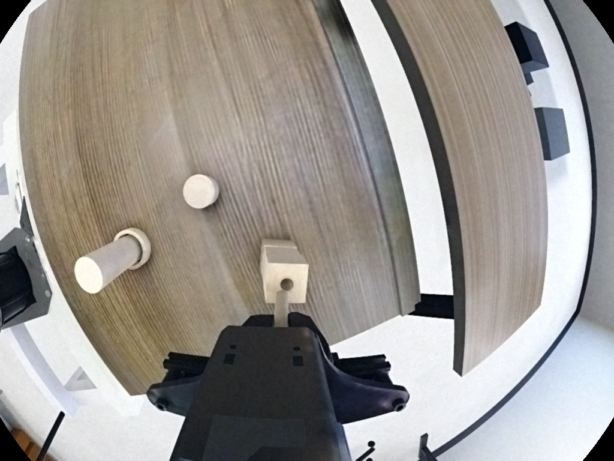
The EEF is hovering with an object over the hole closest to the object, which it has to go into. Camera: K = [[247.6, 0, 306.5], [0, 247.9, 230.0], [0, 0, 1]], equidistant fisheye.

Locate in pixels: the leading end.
[281, 295]
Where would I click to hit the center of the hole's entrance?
[286, 284]
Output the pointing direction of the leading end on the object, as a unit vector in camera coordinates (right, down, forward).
[-0.08, -0.26, 0.96]
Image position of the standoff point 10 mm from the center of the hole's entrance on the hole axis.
[289, 290]
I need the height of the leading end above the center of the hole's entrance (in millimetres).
2.8
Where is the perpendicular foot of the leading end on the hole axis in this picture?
[287, 286]
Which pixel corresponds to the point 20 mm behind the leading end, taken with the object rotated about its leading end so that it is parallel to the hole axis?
[286, 308]
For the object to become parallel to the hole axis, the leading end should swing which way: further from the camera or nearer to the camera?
further
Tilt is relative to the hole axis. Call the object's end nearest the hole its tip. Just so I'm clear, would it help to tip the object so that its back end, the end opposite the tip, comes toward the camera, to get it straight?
Yes
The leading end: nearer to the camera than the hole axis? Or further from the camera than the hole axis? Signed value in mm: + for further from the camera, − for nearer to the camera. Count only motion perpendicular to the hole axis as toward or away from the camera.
5.1
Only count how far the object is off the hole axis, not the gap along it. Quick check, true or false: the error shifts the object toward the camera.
False
